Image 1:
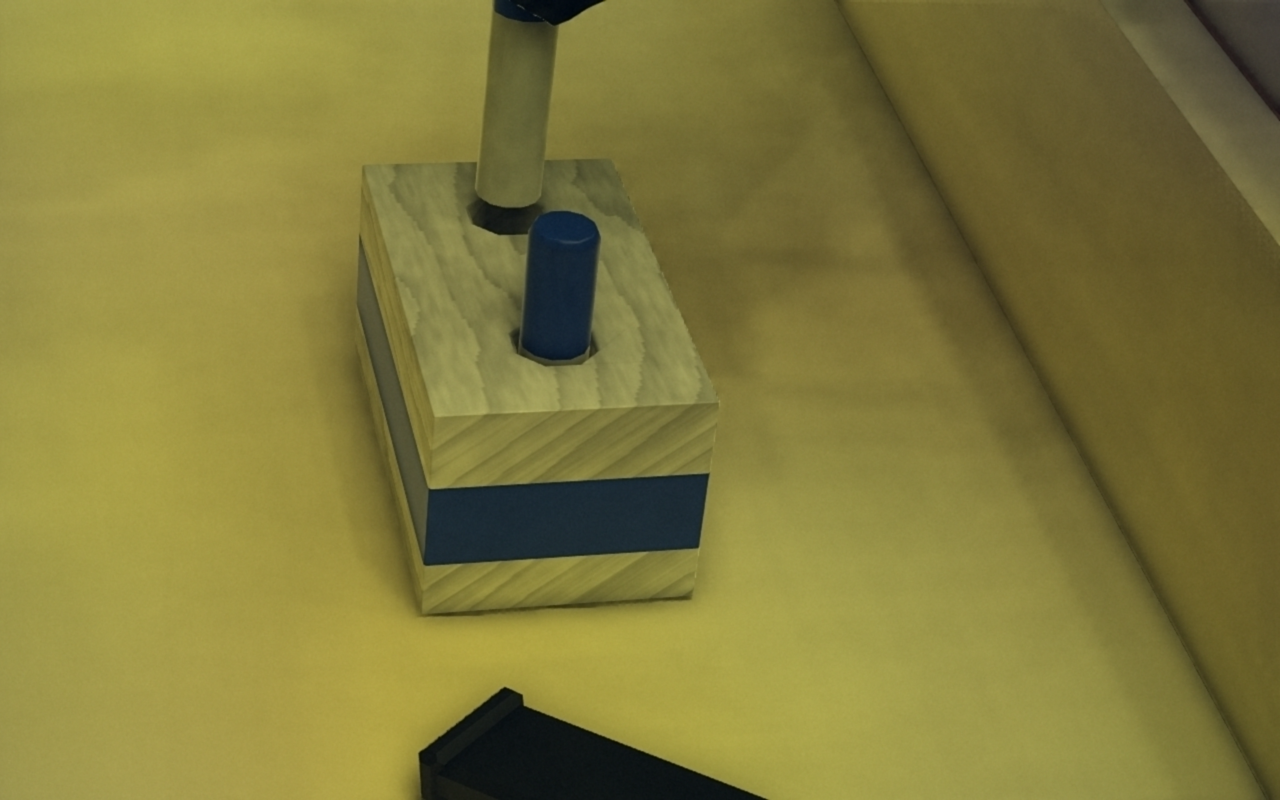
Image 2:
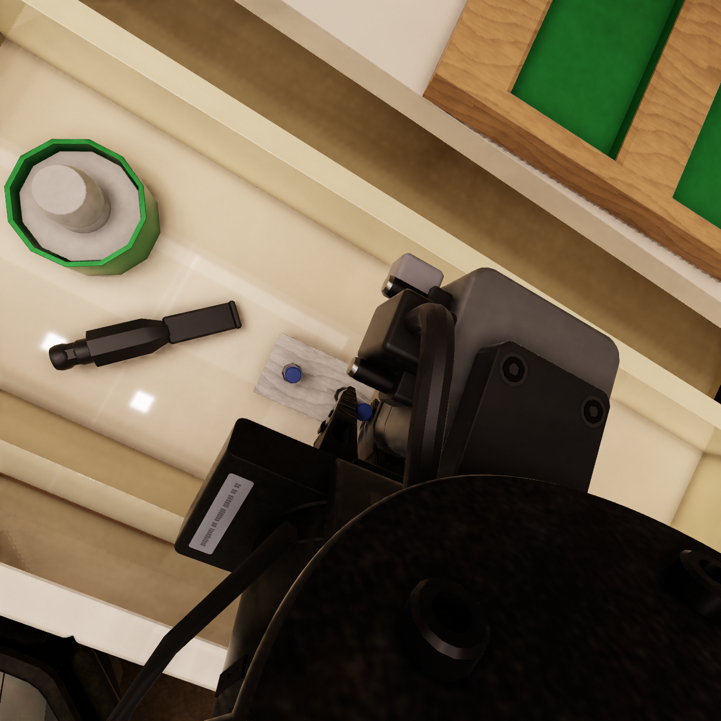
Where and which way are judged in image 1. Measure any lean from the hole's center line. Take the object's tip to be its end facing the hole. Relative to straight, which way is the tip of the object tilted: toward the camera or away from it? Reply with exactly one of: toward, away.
toward
